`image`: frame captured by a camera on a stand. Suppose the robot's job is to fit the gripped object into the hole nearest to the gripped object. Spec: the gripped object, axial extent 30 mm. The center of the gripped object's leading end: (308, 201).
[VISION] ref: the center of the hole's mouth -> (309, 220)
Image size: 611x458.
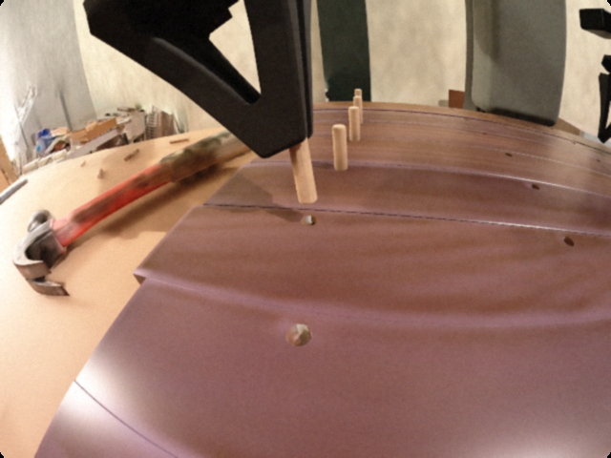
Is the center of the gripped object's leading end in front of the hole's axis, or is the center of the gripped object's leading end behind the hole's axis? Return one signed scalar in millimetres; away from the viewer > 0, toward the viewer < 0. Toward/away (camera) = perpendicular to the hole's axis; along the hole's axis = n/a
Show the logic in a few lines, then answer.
Bottom at (308, 201), hole at (309, 220)
Gap along the axis ≈ 7.4 mm
Pushed straight in, it lands at (310, 221)
Its miss has a component of 0.8 px toward the viewer
Scale that way ≈ 1.83 px/mm
Offset = 0.8 / 1.83 = 0.4 mm
So: -0.4
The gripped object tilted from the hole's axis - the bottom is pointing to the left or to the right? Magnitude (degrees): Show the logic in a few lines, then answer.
Bottom at (308, 201)
10 mm back along its center line: (302, 169)
If it were straight, that would be at (305, 171)
The difference has a component of 2.2 px to the left
At about 3.52 px/mm, that's 2.2 / 3.52 = 0.6 mm
Its back end leans asin(0.6 / 10) = 3° that way, so its bottom points to the right
So: 3 deg right
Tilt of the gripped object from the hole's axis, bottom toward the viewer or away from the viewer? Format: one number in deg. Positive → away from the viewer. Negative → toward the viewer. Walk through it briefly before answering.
Bottom at (308, 201)
10 mm back along its center line: (302, 169)
If it were straight, that would be at (305, 171)
The difference has a component of 3.1 px away from the viewer
At about 1.43 px/mm, that's 3.1 / 1.43 = 2.2 mm
Its back end leans asin(2.2 / 10) = 13° that way, so its bottom points toward the viewer
So: -13
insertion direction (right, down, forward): [0.10, 0.79, 0.60]
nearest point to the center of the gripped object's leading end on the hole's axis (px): (306, 200)
